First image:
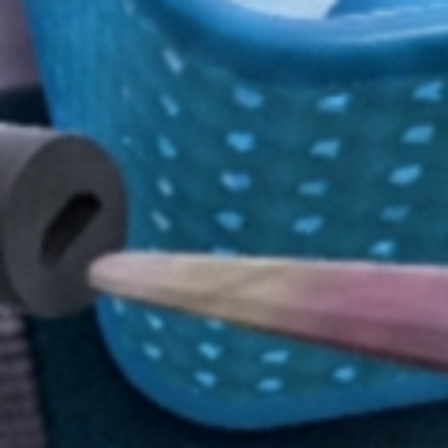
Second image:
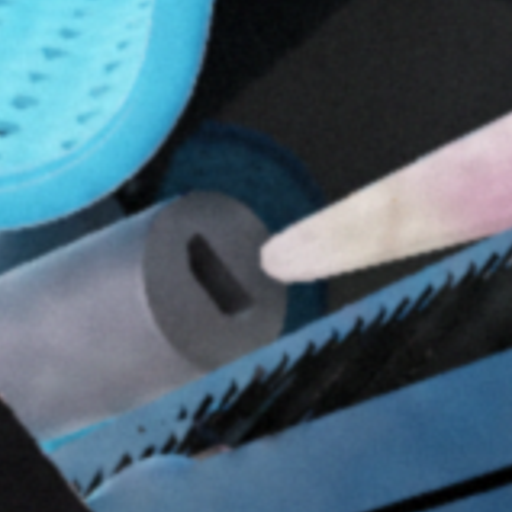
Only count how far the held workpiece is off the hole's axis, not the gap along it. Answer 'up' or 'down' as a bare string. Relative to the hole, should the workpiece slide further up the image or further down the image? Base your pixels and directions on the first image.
up
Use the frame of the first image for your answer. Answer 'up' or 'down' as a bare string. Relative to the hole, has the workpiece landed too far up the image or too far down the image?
down
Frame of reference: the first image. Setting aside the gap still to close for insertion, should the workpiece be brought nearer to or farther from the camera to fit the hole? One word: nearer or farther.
nearer
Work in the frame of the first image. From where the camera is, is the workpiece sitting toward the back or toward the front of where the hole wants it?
back
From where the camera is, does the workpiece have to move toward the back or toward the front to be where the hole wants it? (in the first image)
front
